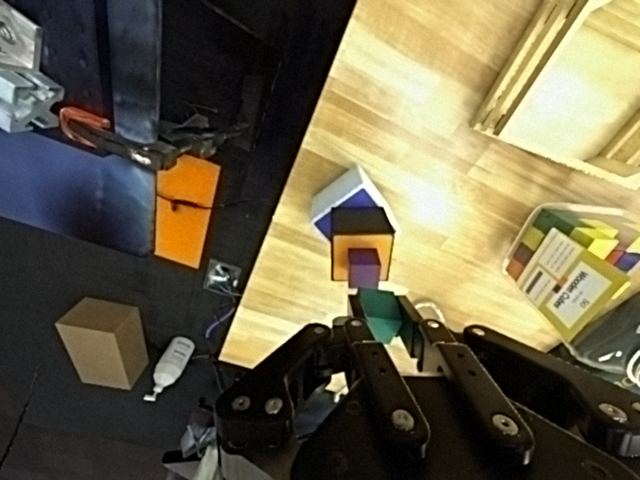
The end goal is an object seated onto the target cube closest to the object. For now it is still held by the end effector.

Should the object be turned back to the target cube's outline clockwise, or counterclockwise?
counterclockwise

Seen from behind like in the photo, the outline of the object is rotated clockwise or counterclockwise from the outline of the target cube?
clockwise

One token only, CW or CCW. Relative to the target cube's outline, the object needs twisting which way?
CCW

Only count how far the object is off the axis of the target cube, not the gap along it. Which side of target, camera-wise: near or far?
Near.

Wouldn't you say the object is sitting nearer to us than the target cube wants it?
Yes

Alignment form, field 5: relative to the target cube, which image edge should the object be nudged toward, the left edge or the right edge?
Left edge

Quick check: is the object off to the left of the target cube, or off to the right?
It's off to the right.

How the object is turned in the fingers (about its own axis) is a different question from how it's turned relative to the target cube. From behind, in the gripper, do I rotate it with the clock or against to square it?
against

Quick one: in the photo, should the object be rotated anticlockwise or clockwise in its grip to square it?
It should be rotated anticlockwise in its grip.
